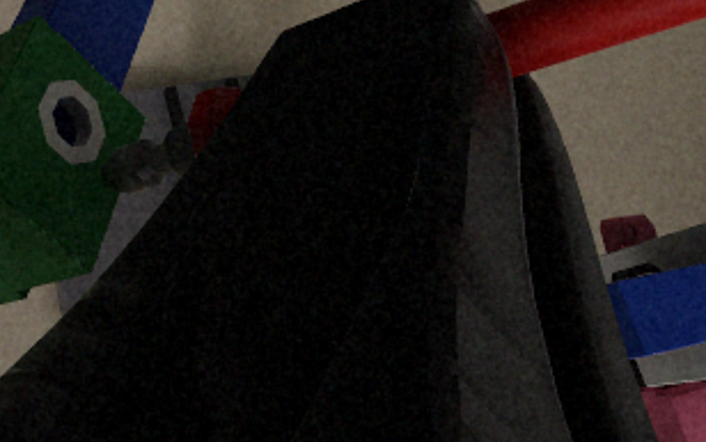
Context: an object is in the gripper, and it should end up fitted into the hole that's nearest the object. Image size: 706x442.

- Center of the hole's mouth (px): [72, 121]
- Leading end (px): [107, 176]
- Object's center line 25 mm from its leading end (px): [264, 124]
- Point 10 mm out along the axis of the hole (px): [127, 100]
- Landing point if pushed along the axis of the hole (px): [91, 182]
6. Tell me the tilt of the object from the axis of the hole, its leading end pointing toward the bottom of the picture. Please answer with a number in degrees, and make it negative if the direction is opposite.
0
